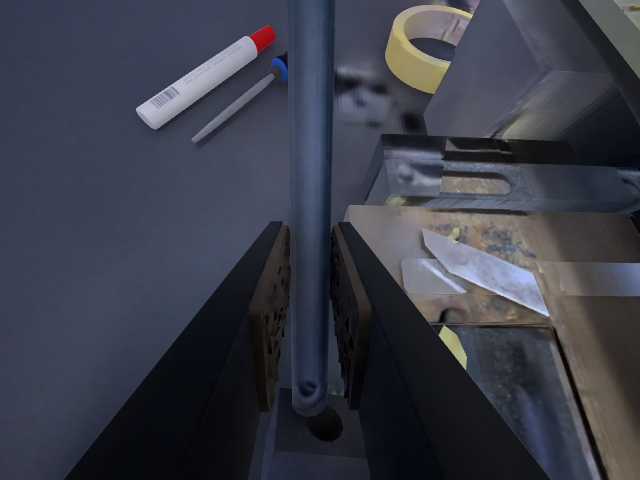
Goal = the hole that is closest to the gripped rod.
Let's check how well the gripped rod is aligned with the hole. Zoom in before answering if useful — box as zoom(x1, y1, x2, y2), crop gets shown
zoom(200, 250, 420, 470)
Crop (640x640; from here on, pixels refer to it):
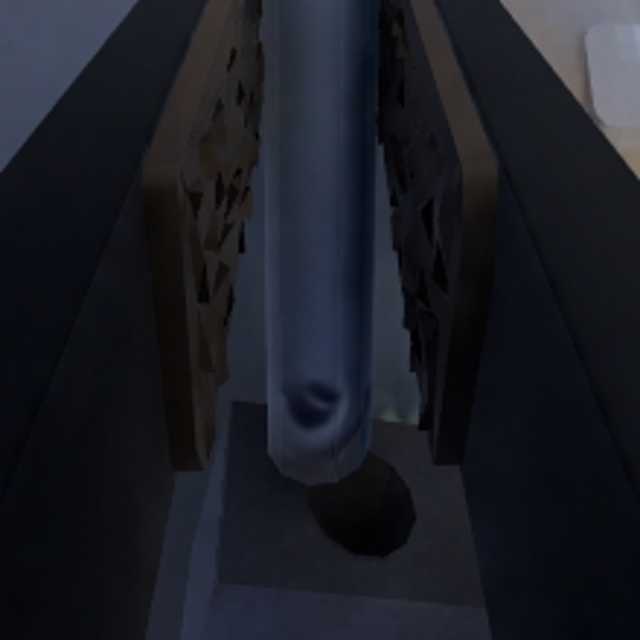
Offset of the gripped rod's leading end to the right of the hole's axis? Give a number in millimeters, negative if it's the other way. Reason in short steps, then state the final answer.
Leading end at (318, 436), hole at (360, 497)
Gap along the axis ≈ 3.6 mm
Pushed straight in, it lands at (312, 458)
Its miss has a component of 58.0 px to the left
Scale that way ≈ 7.69 px/mm
Offset = 58.0 / 7.69 = 7.5 mm
Answer: -7.5
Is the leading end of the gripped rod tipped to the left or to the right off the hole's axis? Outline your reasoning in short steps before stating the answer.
Leading end at (318, 436)
50 mm back along its center line: (320, 86)
If it were straight, that would be at (415, 94)
The difference has a component of 90.3 px to the left
At about 8.08 px/mm, that's 90.3 / 8.08 = 11.2 mm
Its rear end leans asin(11.2 / 50) = 13° that way, so its leading end points to the right
Answer: Right
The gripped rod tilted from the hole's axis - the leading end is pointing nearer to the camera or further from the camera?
Further
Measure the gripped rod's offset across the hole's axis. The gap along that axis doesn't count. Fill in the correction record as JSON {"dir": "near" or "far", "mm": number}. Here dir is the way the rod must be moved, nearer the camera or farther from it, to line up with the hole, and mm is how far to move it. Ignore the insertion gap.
{"dir": "near", "mm": 2.4}
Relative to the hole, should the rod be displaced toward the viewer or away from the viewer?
Toward the viewer
